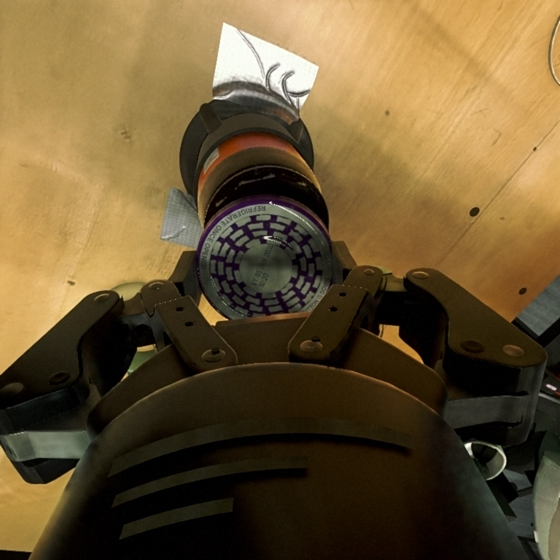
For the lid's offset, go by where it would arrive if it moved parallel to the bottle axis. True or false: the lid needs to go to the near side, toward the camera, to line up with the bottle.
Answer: True
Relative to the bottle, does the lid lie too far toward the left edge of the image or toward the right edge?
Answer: It lies too far toward the left edge.
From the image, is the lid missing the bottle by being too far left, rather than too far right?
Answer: Yes
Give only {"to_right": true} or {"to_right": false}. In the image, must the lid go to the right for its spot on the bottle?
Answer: {"to_right": true}
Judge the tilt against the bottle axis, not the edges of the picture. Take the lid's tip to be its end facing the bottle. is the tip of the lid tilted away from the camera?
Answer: yes
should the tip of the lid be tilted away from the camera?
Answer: no
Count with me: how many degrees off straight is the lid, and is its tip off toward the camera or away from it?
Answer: 9.8 degrees, away from the camera.
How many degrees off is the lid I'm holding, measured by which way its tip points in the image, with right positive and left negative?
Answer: 4.5°
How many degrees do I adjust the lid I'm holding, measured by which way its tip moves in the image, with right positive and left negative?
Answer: -4.5°
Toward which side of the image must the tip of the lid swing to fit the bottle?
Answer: Left
